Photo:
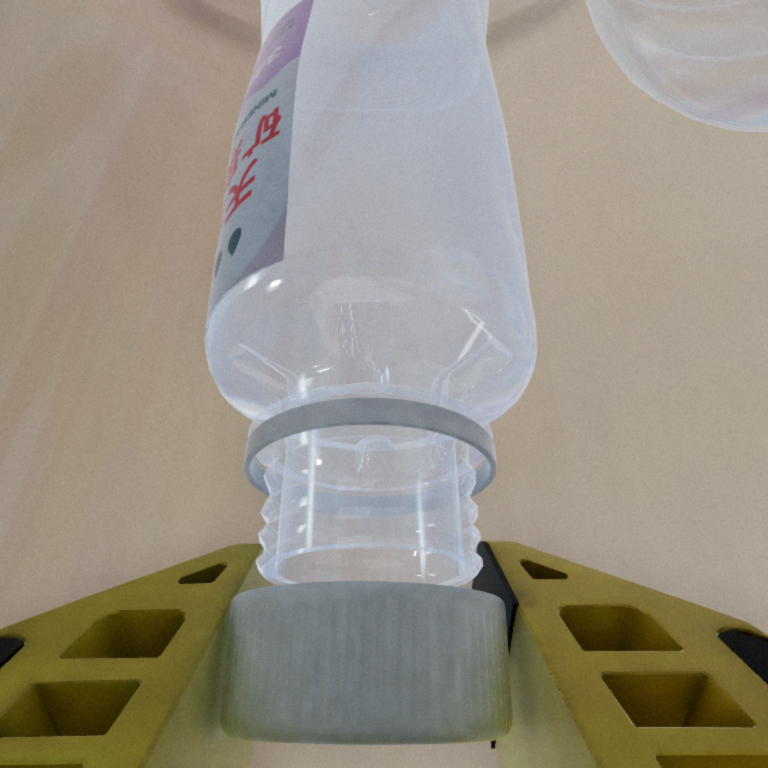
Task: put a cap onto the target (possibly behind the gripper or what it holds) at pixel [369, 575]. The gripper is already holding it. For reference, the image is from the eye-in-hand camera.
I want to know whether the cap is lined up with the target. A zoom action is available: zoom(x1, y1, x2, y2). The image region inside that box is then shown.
zoom(190, 338, 620, 768)
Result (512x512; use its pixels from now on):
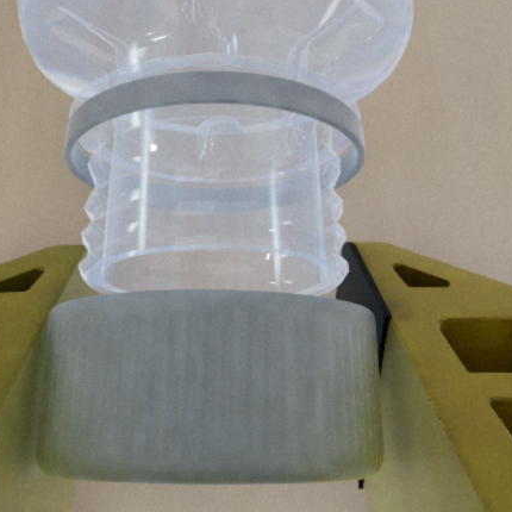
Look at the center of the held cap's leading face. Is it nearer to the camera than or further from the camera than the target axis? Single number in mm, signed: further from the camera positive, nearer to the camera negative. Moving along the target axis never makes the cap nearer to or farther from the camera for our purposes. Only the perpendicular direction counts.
3.6
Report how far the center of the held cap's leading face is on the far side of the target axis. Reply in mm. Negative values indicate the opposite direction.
3.6
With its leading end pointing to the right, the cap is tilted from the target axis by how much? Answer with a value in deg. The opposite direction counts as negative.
1
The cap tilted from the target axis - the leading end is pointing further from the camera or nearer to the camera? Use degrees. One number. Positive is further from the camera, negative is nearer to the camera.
-2
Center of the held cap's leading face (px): (212, 317)
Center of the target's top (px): (213, 282)
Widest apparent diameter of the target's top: 272 px
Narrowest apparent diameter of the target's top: 62 px
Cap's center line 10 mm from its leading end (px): (210, 421)
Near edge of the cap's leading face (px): (212, 289)
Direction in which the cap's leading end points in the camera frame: [0.01, -0.88, 0.47]
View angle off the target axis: 78 deg
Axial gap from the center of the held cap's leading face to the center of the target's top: 2.9 mm
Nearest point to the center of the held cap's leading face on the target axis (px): (213, 311)
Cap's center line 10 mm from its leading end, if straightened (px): (211, 420)
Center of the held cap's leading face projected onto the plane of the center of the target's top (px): (212, 289)
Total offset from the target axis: 3.6 mm
